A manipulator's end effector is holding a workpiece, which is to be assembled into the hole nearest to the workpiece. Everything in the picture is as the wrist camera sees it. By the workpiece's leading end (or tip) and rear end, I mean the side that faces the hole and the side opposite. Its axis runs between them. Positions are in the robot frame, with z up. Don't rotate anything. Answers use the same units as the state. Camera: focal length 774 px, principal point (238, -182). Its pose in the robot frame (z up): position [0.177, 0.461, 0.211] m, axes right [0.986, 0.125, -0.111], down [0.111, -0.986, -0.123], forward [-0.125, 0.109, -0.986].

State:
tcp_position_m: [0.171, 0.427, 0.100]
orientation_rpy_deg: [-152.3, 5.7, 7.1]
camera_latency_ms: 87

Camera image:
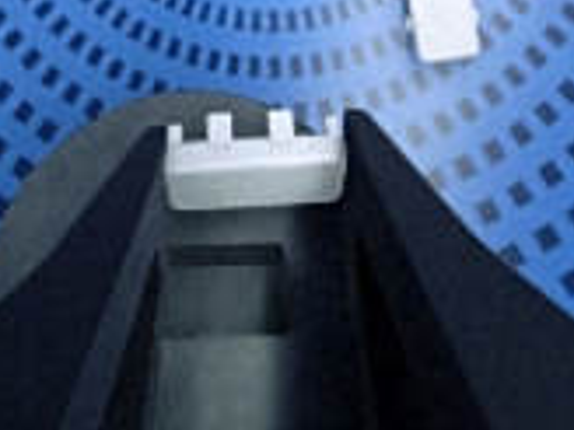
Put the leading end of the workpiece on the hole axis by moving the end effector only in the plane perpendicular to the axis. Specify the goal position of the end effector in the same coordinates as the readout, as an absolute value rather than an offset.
[0.164, 0.416, 0.109]
